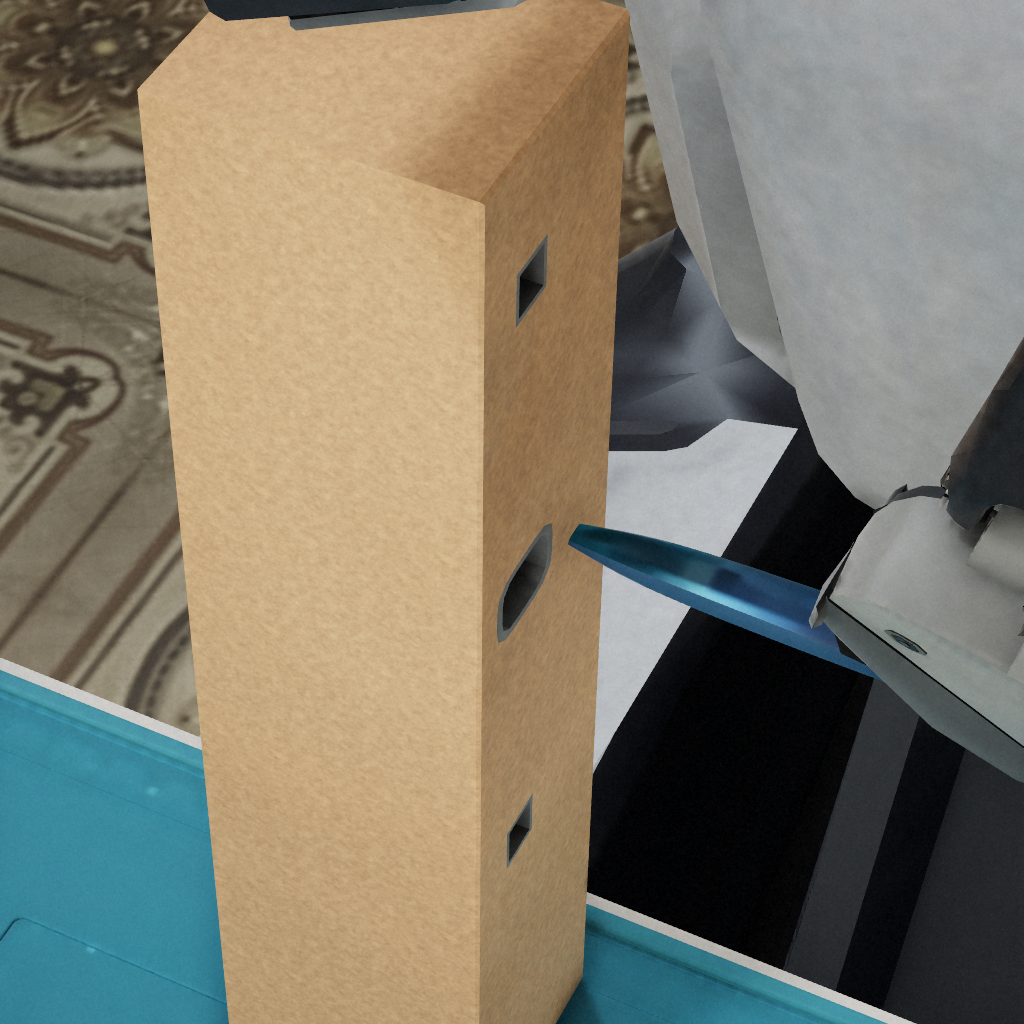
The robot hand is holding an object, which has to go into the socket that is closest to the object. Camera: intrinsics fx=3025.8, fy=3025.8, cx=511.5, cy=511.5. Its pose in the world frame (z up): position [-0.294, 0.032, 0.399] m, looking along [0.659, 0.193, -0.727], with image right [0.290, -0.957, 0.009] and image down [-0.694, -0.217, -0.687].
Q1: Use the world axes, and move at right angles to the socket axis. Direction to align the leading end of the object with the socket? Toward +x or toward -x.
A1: -x
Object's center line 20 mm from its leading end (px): (721, 587)
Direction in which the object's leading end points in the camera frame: [-0.90, -0.33, 0.31]
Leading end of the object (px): (574, 534)
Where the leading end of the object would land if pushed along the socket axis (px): (546, 524)
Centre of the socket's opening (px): (525, 582)
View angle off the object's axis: 73°

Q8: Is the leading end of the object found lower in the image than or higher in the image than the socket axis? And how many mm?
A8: 7.8 mm higher
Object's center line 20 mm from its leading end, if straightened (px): (722, 587)

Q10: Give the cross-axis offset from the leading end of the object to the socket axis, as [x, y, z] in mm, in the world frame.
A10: [-5.9, 1.0, -5.0]

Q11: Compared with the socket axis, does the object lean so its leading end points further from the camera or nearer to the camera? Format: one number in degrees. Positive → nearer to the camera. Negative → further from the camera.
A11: -1

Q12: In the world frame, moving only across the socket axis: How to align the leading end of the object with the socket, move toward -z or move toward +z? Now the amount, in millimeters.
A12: 5.0 mm -z

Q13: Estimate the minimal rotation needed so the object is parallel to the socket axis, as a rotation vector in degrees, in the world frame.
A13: [0, 0, 0]
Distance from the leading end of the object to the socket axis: 7.8 mm
